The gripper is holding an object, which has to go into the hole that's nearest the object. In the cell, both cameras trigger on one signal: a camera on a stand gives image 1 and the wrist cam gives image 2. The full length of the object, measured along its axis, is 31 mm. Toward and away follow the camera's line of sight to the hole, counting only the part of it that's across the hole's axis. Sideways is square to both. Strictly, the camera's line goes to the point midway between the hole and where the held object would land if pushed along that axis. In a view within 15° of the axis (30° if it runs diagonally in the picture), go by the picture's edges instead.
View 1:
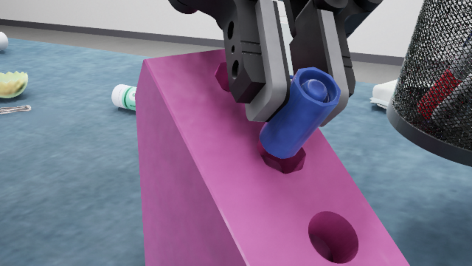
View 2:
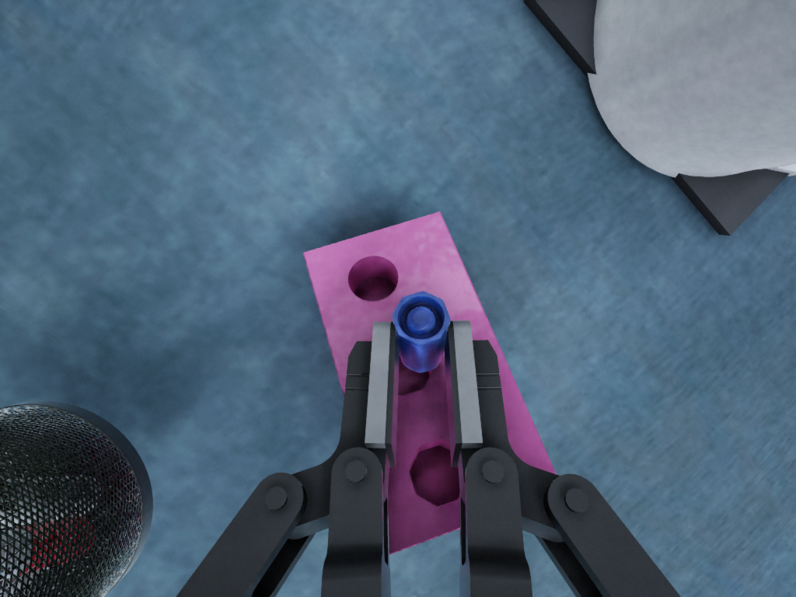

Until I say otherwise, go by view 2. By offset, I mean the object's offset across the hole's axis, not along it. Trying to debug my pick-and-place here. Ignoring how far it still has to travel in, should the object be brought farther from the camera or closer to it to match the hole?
Closer
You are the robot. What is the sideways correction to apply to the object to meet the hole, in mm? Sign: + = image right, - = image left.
-6 mm
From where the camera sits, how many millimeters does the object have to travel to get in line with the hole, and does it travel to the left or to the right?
6 mm, to the left
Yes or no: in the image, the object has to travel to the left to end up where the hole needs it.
Yes
